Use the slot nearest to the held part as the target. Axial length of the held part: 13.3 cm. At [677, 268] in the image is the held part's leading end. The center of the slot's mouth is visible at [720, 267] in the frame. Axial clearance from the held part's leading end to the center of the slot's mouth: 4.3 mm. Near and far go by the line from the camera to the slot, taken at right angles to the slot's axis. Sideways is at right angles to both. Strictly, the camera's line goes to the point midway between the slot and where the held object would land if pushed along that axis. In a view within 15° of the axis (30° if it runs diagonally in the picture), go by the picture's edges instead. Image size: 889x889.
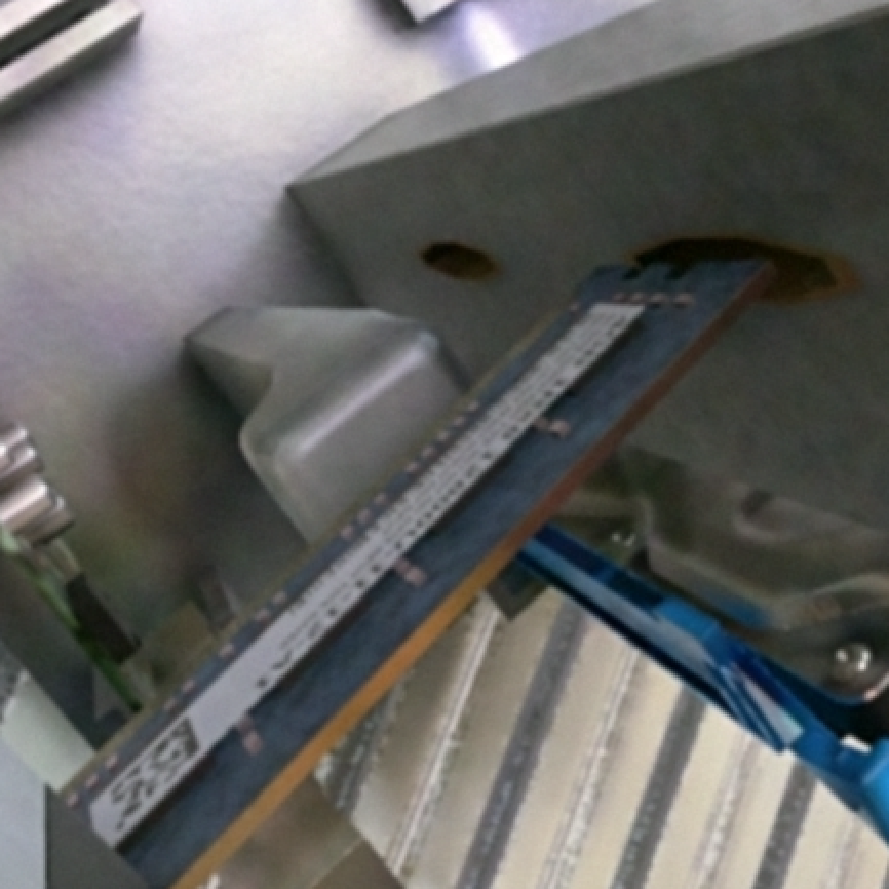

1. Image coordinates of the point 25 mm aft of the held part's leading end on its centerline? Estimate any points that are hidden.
[476, 471]
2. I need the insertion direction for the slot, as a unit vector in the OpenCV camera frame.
[0.76, -0.57, 0.31]
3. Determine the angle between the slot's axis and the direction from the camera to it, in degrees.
66.3
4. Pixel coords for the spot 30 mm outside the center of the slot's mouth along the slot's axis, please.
[465, 480]
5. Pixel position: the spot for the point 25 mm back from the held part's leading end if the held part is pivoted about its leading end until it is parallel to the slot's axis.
[456, 449]
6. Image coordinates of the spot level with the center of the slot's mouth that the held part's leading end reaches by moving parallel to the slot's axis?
[711, 240]
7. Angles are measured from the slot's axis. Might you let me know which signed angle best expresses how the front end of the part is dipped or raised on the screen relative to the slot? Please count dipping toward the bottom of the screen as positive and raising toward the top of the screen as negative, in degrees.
-5.4°
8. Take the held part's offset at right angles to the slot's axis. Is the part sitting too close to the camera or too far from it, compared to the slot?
Too close
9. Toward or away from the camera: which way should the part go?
Away from the camera
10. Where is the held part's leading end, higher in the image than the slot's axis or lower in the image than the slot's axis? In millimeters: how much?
2 mm higher
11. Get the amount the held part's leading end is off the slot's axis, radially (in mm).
3
